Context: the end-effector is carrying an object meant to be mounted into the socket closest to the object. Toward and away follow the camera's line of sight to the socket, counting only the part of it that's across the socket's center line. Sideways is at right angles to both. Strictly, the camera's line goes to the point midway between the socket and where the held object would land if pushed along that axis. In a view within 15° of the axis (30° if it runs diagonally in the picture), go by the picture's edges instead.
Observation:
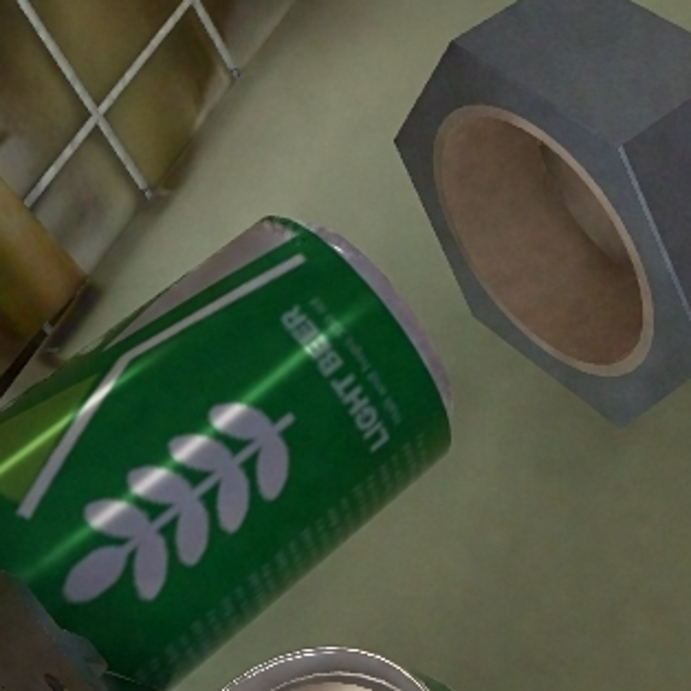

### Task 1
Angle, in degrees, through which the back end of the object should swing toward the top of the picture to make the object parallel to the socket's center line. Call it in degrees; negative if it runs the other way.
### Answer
3
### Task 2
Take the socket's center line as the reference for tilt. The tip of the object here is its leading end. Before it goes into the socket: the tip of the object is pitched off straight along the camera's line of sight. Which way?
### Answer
Toward the lens
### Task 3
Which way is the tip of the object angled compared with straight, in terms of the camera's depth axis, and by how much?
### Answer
Toward the camera, 5°
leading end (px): (374, 319)
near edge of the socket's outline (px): (599, 200)
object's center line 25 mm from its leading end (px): (283, 391)
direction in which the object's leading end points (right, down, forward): [0.74, -0.53, 0.41]
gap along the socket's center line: 4.42 cm
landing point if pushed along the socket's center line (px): (523, 215)
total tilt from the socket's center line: 6 degrees
